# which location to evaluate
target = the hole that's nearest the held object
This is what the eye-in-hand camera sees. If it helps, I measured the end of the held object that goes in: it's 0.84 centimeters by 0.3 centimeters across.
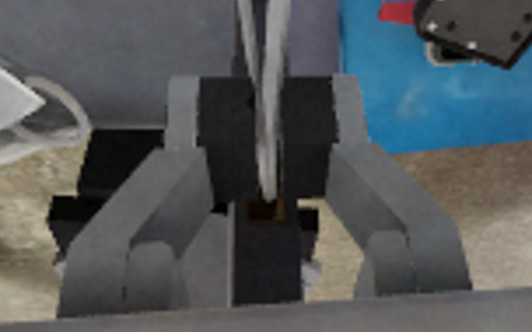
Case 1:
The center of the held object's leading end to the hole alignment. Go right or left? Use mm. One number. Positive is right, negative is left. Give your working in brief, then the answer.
Leading end at (267, 191), hole at (266, 195)
Gap along the axis ≈ 1.7 mm
Pushed straight in, it lands at (266, 195)
Its miss has a component of 0.6 px right
Scale that way ≈ 4.22 px/mm
Offset = 0.6 / 4.22 = 0.1 mm
Answer: -0.1

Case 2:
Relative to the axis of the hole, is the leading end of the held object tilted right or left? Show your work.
Leading end at (267, 191)
50 mm back along its center line: (262, 37)
If it were straight, that would be at (292, 25)
The difference has a component of 28.2 px left
At about 6.12 px/mm, that's 28.2 / 6.12 = 4.6 mm
Its back end leans asin(4.6 / 50) = 5° that way, so its leading end points right
Answer: Right

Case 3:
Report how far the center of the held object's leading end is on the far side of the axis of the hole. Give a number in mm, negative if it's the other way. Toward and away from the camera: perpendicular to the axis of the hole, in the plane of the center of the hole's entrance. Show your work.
Leading end at (267, 191), hole at (266, 195)
Gap along the axis ≈ 1.7 mm
Pushed straight in, it lands at (266, 195)
Its miss has a component of 0.5 px to the near side
Scale that way ≈ 3.47 px/mm
Offset = 0.5 / 3.47 = 0.1 mm
Answer: -0.1

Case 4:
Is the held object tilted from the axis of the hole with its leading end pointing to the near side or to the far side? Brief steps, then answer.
If it were straight, the held object would be seen about 34° from end-on
It's seen about 30° from end-on
Its back end leans 34 - 30 = 4° to the near side, so its leading end points to the far side
Answer: Far side

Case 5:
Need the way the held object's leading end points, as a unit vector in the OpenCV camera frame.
[-0.10, 0.54, 0.84]

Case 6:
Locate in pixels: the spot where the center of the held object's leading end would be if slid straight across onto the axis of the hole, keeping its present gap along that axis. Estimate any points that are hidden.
(266, 191)
